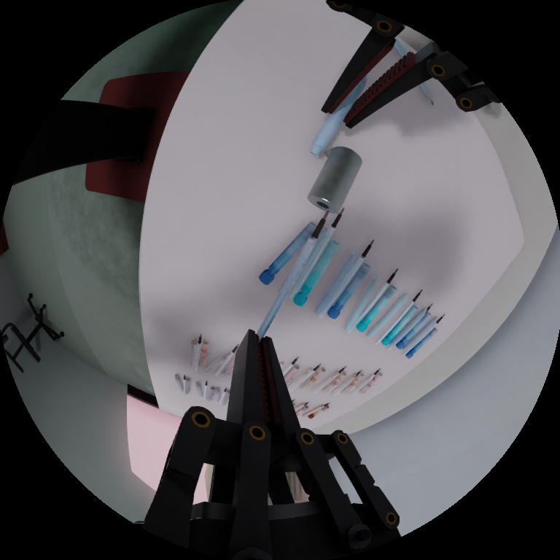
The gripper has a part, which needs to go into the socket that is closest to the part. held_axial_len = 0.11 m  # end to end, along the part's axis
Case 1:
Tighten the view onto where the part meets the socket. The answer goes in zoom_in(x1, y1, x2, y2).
zoom_in(280, 180, 380, 280)
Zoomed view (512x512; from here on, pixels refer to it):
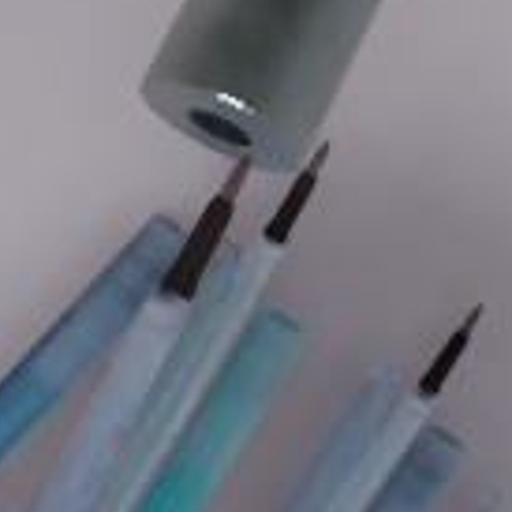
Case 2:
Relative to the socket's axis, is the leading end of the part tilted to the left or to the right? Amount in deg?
Right, 1 deg
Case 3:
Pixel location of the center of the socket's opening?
(219, 128)
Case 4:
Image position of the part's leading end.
(249, 154)
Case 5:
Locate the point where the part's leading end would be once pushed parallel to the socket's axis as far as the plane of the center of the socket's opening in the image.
(255, 143)
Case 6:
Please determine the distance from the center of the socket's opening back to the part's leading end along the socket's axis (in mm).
2 mm
